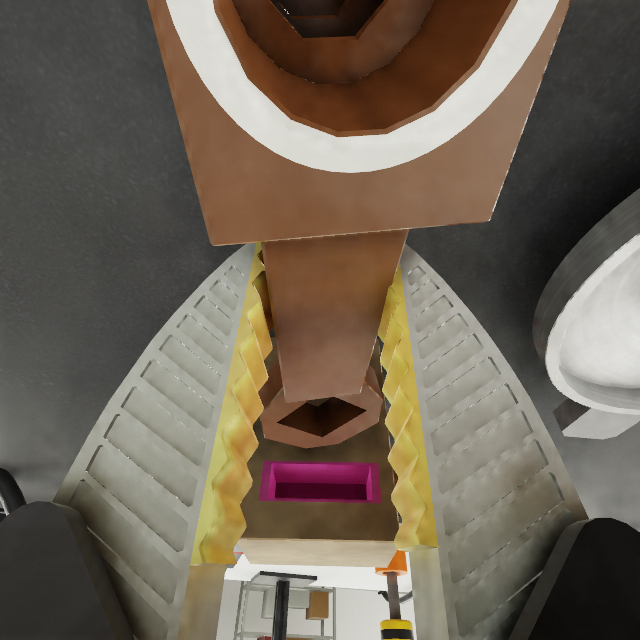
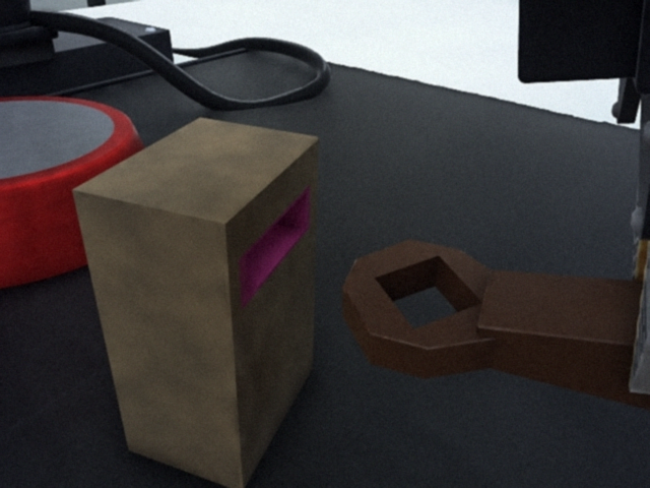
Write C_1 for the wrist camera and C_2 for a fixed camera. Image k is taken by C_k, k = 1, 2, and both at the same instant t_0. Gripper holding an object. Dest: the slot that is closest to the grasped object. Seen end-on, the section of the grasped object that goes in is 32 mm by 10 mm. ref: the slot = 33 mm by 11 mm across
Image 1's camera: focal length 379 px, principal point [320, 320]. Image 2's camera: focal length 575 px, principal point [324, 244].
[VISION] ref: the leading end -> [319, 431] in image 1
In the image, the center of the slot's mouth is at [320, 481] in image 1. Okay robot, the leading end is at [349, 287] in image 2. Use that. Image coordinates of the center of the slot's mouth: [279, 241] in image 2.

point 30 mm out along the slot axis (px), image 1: [319, 438]
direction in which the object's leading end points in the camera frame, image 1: [0.00, 0.68, 0.73]
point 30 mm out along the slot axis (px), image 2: [403, 269]
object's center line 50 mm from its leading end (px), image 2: [576, 341]
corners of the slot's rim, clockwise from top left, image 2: [306, 191], [305, 229], [247, 299], [245, 256]
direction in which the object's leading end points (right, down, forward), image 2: [-0.94, -0.20, 0.29]
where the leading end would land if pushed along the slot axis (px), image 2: [279, 270]
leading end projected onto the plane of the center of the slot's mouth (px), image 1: [320, 455]
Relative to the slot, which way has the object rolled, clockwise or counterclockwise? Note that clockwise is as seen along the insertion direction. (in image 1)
counterclockwise
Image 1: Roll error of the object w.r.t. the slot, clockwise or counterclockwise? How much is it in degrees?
counterclockwise, 9.6 degrees
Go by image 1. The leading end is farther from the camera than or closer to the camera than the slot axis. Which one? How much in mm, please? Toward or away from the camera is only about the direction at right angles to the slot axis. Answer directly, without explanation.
farther, 8 mm
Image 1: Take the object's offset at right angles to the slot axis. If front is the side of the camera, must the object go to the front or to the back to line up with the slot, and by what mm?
To the front, 8 mm.
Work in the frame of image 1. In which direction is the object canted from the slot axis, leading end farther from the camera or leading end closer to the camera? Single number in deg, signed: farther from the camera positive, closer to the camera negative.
0.3
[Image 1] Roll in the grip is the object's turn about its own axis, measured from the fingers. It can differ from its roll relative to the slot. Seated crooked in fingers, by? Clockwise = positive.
-9.9°
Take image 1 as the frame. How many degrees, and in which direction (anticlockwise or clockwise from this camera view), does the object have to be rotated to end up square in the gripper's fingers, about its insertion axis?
9.9°, clockwise
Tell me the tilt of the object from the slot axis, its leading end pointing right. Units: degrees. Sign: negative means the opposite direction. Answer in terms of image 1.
-0.1
